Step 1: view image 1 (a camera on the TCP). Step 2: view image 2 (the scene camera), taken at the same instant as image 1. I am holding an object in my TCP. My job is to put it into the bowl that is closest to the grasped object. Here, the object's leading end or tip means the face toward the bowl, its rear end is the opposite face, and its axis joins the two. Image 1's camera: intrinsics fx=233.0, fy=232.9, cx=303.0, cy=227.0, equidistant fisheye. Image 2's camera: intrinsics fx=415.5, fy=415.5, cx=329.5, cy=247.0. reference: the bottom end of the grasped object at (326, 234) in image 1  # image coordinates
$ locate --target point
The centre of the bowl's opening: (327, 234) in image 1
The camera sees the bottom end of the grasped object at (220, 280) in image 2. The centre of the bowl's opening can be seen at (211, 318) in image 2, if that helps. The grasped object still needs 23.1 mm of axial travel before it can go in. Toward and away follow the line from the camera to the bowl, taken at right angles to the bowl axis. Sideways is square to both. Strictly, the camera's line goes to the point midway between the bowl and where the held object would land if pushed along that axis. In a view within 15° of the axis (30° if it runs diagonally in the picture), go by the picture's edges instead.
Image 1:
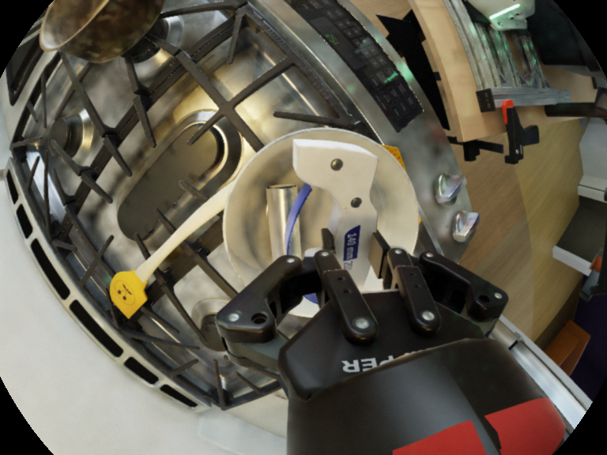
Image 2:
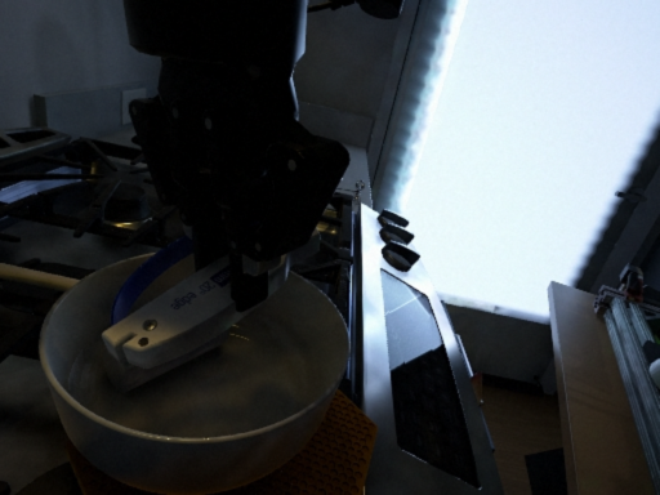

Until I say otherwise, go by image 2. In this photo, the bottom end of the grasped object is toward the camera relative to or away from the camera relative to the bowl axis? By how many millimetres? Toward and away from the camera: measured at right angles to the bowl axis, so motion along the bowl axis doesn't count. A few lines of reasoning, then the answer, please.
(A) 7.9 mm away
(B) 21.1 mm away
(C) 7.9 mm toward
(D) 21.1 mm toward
Image 2: leading end at (220, 280), bowl at (211, 318)
Image 1: leading end at (326, 234), bowl at (327, 234)
Let g be the gap along the axis, d the offset away from image 2's camera, and s the offset to the right in image 2
s ≈ 3.2 mm
In image 2 it looks 23.3 mm out along the axis: 0.8 g + 0.6 d = 23.3
In image 1 it looks -0.1 mm out along the axis: 0.34 g - 0.86 d - 0.38 s = -0.1
Solving: g = 23.2 mm, d = 7.9 mm
Final answer: A

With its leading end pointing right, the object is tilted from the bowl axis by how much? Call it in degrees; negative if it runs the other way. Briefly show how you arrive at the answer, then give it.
Leading end at (220, 280)
10 mm back along its center line: (219, 269)
If it were straight, that would be at (222, 266)
The difference has a component of 2.7 px left
At about 1.71 px/mm, that's 2.7 / 1.71 = 1.6 mm
Its rear end leans asin(1.6 / 10) = 9° that way, so its leading end points right
Final answer: 9

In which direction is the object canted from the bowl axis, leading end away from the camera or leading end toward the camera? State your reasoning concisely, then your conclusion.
If it were straight, the object would be seen about 58° from end-on
It's seen about 43° from end-on
Its rear end leans 58 - 43 = 15° toward the camera, so its leading end points away from the camera
Final answer: away

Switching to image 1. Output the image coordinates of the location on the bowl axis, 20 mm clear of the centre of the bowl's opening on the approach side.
(331, 242)

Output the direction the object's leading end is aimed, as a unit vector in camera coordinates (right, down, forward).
[-0.17, -0.54, 0.83]

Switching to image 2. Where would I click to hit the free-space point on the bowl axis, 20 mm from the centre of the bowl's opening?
(214, 291)

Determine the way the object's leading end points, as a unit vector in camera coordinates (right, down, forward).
[-0.09, 0.74, 0.67]

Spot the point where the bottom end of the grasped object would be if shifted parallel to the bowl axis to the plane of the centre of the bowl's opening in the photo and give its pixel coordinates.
(217, 311)

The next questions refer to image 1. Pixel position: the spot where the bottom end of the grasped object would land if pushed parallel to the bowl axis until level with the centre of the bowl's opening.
(322, 225)
